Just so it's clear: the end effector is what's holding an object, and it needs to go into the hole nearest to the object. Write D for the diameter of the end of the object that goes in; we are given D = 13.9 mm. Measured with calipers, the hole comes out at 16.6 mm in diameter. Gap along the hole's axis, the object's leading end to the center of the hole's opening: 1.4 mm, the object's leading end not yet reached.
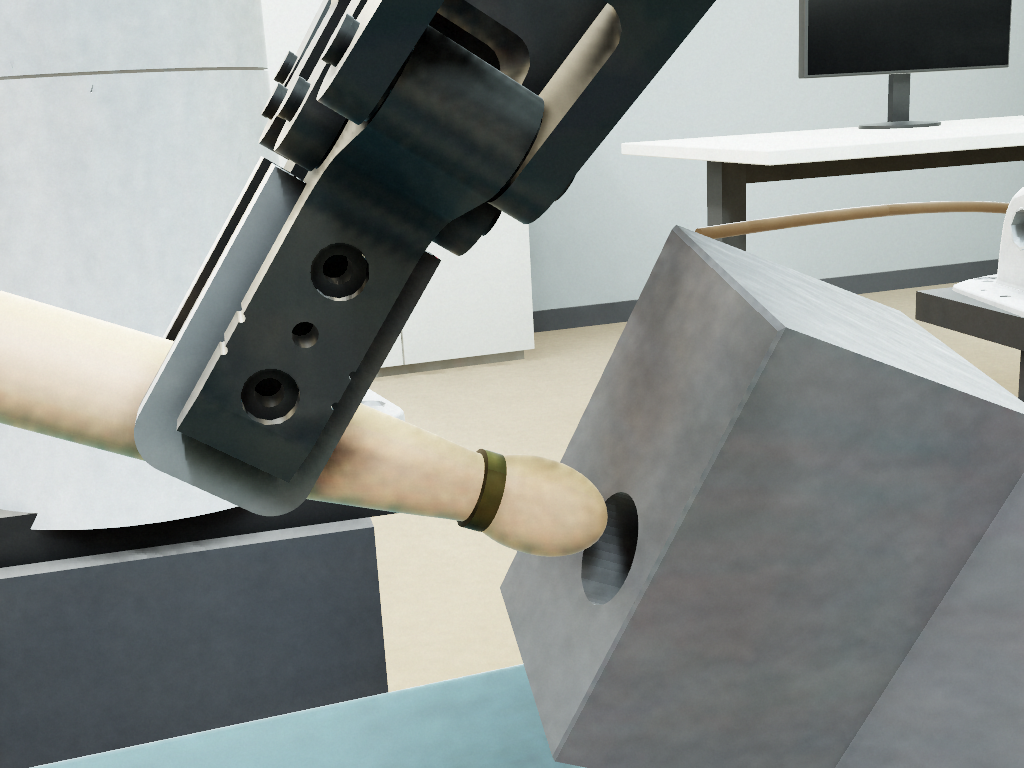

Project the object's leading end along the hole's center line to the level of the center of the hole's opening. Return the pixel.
(611, 526)
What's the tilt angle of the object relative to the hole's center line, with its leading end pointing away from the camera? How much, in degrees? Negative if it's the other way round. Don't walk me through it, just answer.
-1
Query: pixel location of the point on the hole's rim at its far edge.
(585, 541)
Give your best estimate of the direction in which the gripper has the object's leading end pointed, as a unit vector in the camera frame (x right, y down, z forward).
[0.90, 0.28, 0.32]
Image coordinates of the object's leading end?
(602, 524)
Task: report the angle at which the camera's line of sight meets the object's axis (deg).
65°
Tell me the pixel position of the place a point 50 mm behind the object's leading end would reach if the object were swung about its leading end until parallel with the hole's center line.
(267, 430)
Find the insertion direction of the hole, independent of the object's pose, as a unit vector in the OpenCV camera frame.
[0.90, 0.28, 0.33]
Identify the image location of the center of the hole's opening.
(608, 548)
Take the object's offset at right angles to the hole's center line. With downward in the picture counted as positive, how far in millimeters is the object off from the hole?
-3.1 mm
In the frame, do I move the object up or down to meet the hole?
down
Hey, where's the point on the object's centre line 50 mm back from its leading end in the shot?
(266, 430)
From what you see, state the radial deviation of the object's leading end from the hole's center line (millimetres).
3.3 mm
